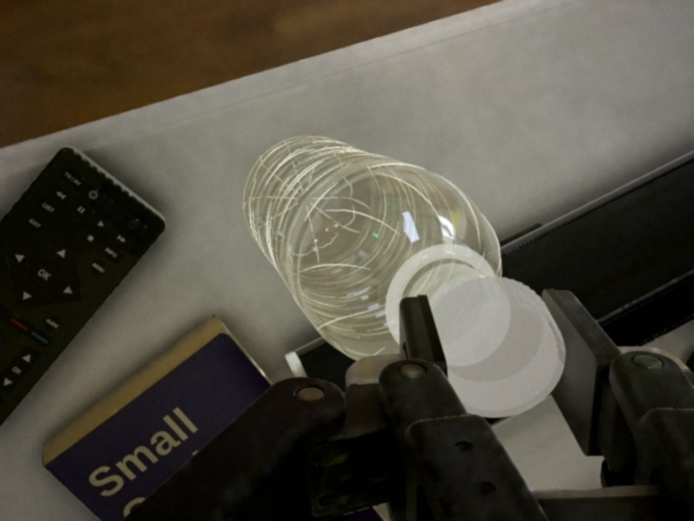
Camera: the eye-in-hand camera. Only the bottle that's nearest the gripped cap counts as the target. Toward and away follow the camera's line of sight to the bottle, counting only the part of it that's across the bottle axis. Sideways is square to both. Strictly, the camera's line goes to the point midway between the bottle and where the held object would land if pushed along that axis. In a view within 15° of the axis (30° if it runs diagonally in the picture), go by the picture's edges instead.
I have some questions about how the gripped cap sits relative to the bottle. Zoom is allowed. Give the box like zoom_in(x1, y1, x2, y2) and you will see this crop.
zoom_in(370, 210, 560, 400)
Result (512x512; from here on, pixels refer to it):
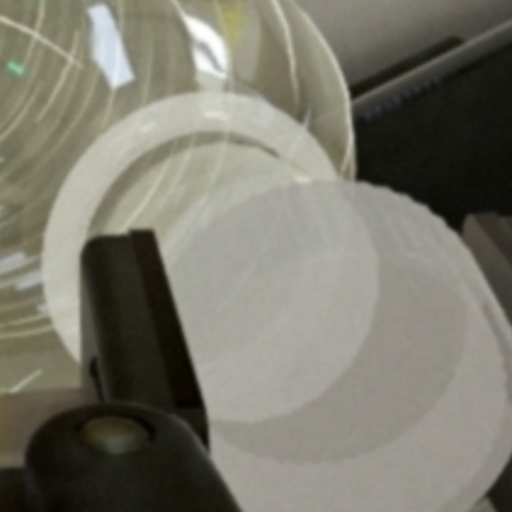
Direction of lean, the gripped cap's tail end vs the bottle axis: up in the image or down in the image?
down
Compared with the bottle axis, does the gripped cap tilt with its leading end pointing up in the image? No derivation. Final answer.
yes
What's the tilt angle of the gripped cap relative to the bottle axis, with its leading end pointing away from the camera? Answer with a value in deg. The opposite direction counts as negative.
+7.9
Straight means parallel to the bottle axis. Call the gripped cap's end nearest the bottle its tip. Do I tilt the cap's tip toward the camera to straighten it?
Yes.
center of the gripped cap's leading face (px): (317, 334)
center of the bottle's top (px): (261, 300)
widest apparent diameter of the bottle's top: 265 px
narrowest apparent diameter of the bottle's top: 226 px
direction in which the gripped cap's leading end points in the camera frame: [0.00, -0.37, 0.93]
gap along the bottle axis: 11 mm
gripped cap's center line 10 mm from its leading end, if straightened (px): (373, 376)
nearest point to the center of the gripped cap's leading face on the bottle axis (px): (314, 340)
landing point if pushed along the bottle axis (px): (264, 294)
